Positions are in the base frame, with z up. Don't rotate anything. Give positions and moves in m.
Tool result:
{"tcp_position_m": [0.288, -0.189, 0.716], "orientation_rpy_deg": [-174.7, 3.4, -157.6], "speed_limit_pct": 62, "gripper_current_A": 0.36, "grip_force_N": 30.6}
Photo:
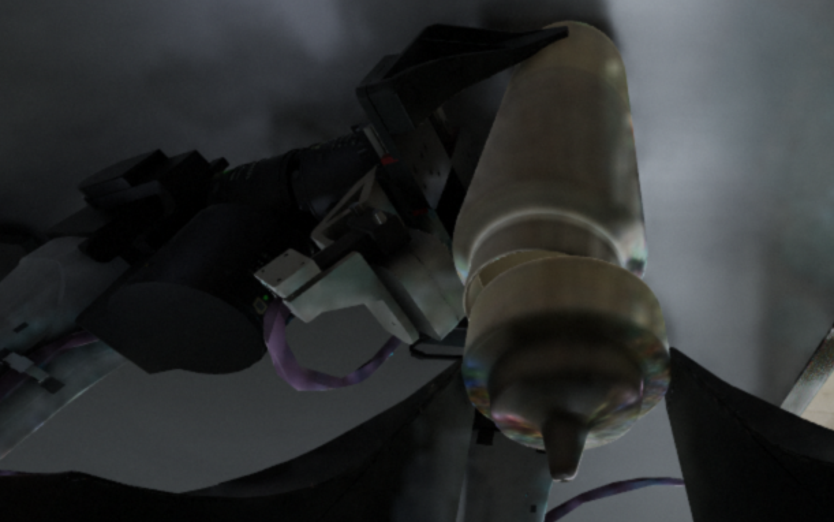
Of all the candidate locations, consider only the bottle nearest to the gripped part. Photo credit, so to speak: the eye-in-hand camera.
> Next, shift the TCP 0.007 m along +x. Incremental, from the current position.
[0.007, 0.000, 0.000]
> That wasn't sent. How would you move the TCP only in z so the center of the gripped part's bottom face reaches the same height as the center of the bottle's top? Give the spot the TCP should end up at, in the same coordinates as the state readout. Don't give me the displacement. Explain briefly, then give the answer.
Now at [0.288, -0.189, 0.716]
Move by [0.000, 0.000, -0.009]
x: 0.288 + 0.000 = 0.288
y: -0.189 + 0.000 = -0.189
z: 0.716 - 0.009 = 0.707
Answer: [0.288, -0.189, 0.707]
